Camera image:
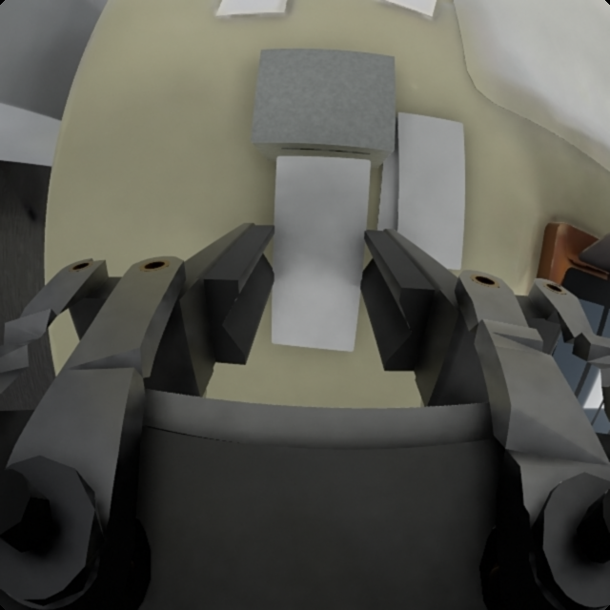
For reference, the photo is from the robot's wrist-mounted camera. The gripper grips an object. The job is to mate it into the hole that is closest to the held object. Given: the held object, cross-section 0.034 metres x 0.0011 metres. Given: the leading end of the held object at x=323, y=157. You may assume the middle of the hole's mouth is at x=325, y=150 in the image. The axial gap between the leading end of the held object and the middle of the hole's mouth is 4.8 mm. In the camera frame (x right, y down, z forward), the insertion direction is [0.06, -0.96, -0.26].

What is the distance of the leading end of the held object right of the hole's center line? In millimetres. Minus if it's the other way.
-1

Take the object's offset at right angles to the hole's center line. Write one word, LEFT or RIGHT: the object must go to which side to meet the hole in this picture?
RIGHT

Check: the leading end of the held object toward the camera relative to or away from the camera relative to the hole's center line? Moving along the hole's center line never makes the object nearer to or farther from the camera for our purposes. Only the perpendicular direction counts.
Toward

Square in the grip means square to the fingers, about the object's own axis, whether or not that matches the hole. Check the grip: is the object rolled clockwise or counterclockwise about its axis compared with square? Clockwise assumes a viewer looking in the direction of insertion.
Counterclockwise

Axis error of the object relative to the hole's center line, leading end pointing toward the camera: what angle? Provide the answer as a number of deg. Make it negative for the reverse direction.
3

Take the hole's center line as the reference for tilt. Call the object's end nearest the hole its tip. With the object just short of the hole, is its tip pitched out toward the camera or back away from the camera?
Out toward the camera

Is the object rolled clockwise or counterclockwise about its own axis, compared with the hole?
Counterclockwise

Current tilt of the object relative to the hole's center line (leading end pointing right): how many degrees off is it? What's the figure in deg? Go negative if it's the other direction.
0

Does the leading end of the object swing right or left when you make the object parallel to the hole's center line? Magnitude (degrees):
0°

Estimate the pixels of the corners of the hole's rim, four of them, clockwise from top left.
x=280, y=147, x=371, y=153, x=370, y=154, x=281, y=149

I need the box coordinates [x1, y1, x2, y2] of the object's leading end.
[277, 156, 370, 160]

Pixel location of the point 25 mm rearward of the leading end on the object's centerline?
x=319, y=224

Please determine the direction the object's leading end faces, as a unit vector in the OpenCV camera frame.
[0.05, -0.95, -0.31]

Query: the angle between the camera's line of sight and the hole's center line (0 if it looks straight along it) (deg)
75

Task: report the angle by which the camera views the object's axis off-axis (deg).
79

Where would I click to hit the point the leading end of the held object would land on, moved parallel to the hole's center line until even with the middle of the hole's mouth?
x=324, y=144
